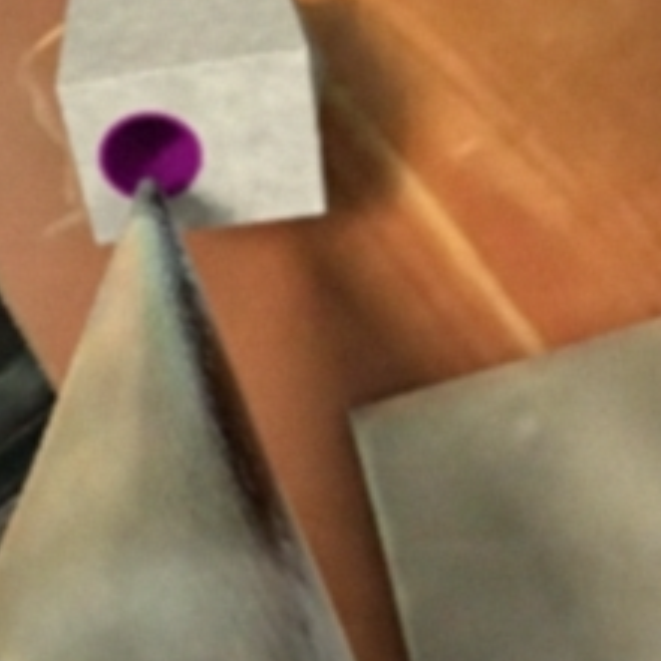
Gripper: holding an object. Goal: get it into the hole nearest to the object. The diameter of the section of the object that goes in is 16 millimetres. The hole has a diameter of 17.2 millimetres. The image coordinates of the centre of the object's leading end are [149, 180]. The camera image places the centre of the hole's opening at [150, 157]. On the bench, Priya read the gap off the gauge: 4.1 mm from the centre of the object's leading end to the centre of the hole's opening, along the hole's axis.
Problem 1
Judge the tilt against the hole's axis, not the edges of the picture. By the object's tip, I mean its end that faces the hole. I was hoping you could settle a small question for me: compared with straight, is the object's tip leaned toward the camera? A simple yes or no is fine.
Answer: Yes
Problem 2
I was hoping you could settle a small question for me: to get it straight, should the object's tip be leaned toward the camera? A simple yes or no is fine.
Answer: No
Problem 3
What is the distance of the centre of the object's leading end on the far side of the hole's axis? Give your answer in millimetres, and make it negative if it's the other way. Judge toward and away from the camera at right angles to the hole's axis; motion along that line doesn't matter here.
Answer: 2.6
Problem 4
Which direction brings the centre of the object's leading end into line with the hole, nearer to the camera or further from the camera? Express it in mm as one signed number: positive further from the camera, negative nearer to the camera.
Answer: -2.6
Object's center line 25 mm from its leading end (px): [151, 268]
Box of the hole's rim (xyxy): [104, 116, 196, 197]
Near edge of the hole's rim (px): [149, 116]
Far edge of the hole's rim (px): [151, 197]
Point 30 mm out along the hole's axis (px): [151, 247]
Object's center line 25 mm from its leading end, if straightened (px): [149, 257]
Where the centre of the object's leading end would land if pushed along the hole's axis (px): [148, 169]
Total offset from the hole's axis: 2.6 mm
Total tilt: 5°
